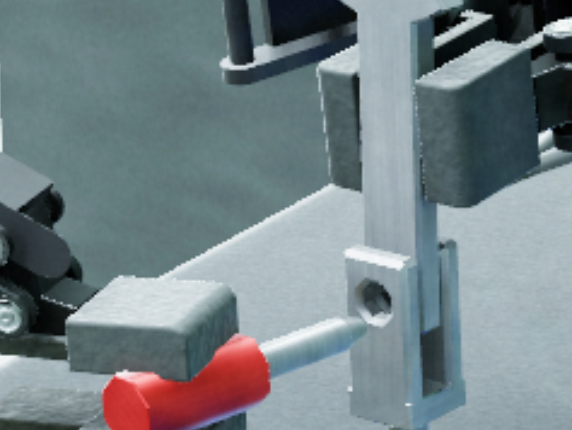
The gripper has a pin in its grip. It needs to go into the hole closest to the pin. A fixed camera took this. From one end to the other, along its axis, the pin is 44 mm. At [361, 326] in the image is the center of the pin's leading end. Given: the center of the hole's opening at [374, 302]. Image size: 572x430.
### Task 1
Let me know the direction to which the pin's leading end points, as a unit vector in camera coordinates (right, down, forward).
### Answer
[0.73, -0.27, 0.62]
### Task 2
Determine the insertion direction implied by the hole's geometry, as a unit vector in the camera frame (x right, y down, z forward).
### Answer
[0.66, -0.30, 0.69]
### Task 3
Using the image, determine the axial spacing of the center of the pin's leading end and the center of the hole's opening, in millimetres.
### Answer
8.6 mm
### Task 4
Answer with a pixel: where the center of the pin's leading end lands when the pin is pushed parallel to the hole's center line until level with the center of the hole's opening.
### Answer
[400, 309]
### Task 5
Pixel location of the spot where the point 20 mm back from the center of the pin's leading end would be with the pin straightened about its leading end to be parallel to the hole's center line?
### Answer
[267, 369]
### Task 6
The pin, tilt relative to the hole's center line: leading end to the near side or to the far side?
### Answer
Near side
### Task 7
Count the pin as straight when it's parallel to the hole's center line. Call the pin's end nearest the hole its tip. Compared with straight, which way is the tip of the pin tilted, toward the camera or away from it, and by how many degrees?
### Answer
Toward the camera, 5.0°
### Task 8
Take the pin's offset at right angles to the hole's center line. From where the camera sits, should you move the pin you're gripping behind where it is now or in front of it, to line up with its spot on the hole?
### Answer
Behind
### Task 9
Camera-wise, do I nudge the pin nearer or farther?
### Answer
farther
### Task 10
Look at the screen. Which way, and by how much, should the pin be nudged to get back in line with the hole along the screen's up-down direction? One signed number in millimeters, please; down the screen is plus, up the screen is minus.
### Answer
-2.5 mm
